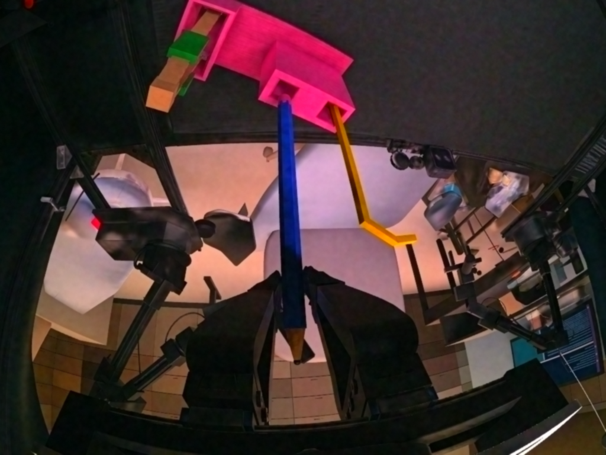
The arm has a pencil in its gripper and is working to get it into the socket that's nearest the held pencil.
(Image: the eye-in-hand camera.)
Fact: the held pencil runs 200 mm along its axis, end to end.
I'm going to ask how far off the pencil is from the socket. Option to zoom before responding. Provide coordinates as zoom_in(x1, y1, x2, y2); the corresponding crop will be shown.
zoom_in(240, 40, 340, 140)
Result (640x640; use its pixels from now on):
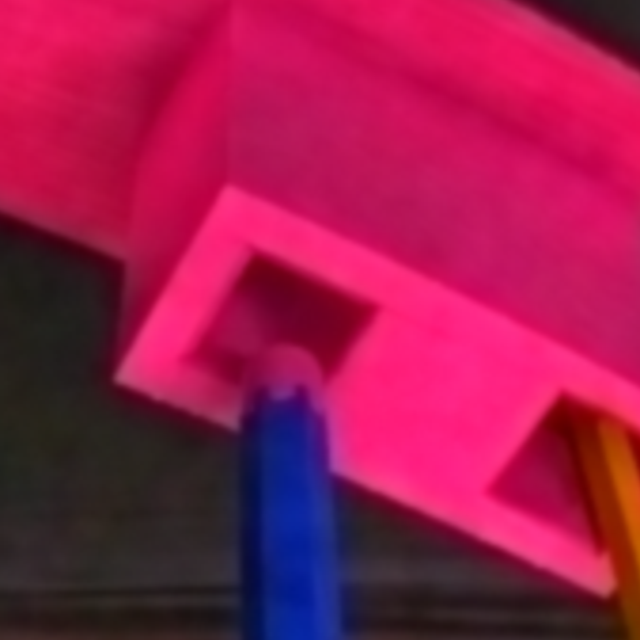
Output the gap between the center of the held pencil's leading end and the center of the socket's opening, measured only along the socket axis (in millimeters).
7.8
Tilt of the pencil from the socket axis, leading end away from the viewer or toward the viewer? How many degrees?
4° toward
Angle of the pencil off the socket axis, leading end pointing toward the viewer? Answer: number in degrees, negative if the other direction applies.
4
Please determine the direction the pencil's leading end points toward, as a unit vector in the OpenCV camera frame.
[-0.07, -0.88, 0.48]
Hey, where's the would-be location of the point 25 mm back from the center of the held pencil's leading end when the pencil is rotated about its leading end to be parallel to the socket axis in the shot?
(286, 471)
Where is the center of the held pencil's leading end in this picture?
(281, 372)
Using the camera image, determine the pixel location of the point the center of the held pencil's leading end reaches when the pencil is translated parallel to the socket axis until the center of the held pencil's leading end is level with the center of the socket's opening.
(280, 344)
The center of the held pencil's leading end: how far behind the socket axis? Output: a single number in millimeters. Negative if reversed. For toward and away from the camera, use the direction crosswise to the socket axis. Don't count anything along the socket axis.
1.9
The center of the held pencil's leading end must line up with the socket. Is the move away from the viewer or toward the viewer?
Toward
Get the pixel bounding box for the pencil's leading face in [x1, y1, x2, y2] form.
[242, 340, 321, 403]
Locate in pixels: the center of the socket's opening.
(278, 333)
